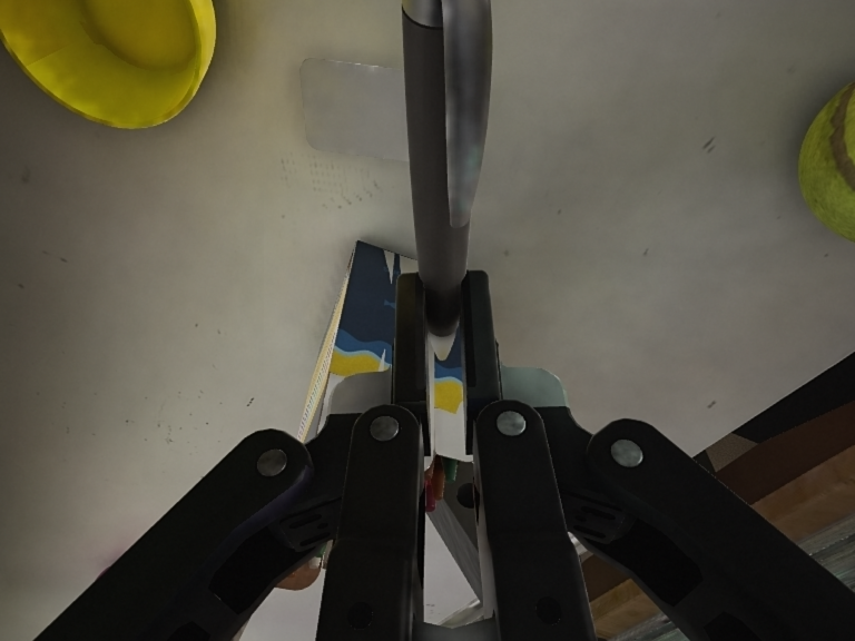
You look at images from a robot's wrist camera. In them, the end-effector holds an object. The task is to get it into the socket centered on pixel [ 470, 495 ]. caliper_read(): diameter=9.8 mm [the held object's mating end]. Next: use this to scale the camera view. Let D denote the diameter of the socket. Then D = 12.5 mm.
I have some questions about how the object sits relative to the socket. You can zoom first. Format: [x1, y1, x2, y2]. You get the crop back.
[210, 201, 650, 641]
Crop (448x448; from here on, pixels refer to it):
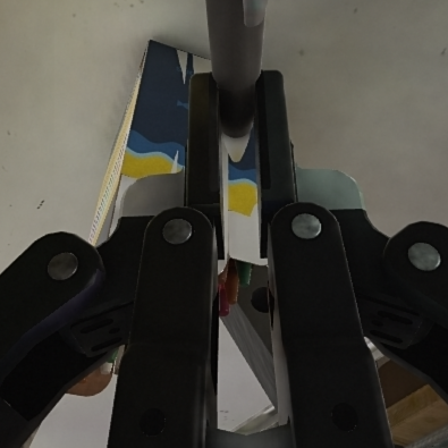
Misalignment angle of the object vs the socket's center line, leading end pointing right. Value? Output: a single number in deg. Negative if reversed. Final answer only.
-1
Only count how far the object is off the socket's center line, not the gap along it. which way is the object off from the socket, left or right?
left
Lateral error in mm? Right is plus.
-12.2 mm
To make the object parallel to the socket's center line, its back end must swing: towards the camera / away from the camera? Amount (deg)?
away, 23°
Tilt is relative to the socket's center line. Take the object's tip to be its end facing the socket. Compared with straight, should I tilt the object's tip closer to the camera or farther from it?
Closer to the camera.
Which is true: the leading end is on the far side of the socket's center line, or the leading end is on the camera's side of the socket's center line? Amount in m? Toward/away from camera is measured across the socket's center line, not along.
camera's side, 0.0105 m
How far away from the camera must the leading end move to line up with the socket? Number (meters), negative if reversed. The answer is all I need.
0.0105
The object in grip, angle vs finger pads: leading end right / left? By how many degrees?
0°
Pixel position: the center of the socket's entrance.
(264, 299)
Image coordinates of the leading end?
(236, 157)
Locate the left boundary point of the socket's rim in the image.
(250, 298)
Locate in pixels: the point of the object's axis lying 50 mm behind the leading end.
(234, 74)
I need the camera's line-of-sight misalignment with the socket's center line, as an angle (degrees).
31°
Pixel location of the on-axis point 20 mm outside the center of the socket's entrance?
(266, 273)
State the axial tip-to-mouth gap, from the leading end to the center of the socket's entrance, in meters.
0.0971 m
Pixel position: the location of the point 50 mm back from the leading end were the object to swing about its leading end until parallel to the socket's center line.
(236, 13)
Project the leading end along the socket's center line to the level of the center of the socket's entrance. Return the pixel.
(235, 320)
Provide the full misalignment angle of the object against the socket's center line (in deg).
23°
